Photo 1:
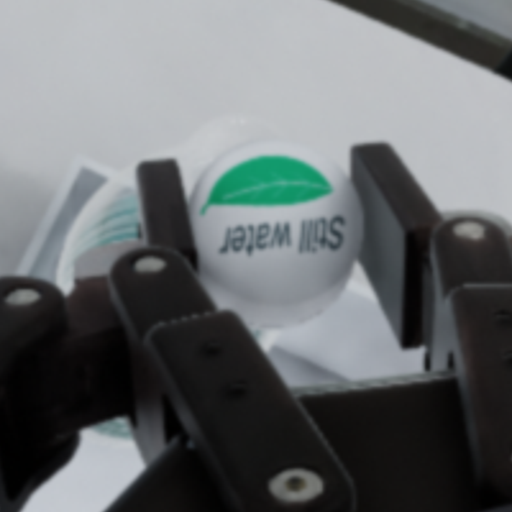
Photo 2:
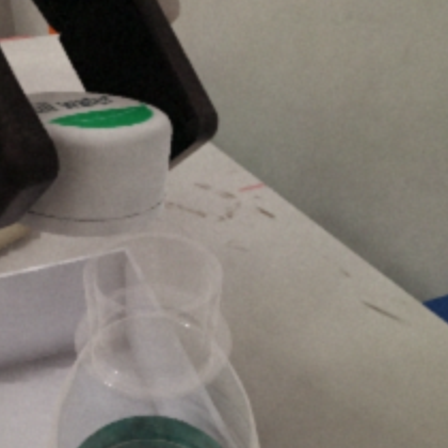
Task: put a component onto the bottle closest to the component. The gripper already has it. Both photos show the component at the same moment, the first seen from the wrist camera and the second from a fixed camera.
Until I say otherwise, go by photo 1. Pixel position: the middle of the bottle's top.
(244, 171)
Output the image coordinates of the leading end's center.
(268, 246)
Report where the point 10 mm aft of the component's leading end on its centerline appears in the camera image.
(273, 228)
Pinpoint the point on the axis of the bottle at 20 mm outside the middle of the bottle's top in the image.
(270, 130)
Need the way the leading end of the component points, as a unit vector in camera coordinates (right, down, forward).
[0.08, 0.37, 0.93]
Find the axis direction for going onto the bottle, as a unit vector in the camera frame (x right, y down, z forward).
[-0.09, 0.36, 0.93]
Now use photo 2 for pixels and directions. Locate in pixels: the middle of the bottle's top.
(152, 269)
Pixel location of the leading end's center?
(79, 198)
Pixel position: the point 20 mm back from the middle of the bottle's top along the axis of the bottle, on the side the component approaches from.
(152, 166)
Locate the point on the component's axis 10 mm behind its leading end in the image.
(81, 146)
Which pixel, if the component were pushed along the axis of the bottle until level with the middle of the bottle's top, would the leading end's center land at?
(84, 233)
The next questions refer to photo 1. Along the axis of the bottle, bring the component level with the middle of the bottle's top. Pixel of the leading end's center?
(257, 259)
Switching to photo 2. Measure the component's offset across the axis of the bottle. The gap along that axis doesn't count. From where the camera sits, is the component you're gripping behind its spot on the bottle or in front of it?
Behind
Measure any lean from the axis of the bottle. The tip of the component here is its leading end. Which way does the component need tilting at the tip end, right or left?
Right
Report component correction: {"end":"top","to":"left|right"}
{"end":"top","to":"left"}
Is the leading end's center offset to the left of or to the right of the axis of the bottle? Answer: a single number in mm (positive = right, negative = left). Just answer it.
-12.8
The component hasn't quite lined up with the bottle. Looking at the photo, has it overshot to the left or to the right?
It has overshot to the left.
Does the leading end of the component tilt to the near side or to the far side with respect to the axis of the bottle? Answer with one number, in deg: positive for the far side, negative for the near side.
-5.6
